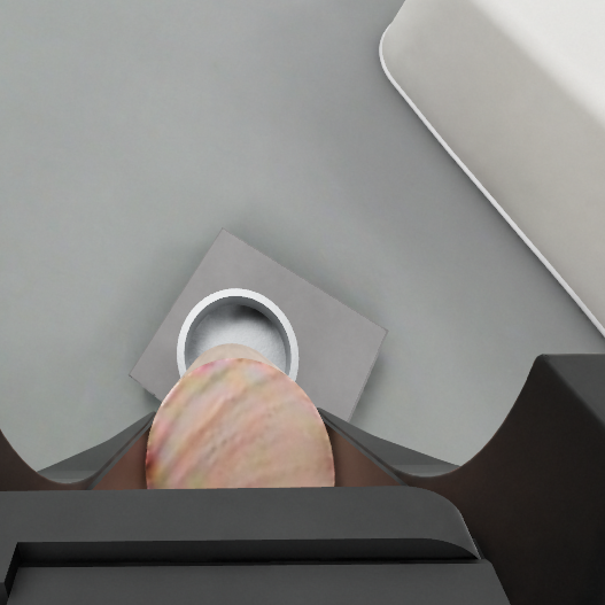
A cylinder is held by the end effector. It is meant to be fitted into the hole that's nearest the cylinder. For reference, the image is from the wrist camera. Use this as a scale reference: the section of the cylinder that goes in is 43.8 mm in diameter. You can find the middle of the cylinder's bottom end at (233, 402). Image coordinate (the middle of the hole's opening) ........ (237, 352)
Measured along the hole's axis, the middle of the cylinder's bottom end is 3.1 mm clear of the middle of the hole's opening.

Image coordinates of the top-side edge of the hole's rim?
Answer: (235, 295)

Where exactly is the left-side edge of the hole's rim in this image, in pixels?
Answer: (184, 352)

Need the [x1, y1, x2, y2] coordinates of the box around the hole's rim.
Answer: [184, 295, 291, 414]

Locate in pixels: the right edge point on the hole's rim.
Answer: (291, 351)

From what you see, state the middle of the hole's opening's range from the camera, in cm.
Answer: 23.2 cm

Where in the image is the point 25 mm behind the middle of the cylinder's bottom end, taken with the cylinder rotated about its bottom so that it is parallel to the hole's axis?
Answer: (232, 404)

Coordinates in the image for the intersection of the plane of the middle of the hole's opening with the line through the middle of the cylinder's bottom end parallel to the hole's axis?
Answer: (233, 402)

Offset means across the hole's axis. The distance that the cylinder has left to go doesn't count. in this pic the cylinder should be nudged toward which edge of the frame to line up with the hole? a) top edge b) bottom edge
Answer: a

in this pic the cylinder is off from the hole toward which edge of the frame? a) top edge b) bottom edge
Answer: b

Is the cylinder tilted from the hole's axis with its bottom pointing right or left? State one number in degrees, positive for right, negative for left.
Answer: -0.9

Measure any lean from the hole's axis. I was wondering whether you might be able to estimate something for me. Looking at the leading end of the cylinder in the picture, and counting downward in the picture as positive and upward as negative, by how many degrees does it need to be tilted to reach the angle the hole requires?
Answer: +6.3°

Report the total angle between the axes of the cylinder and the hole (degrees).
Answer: 6.4
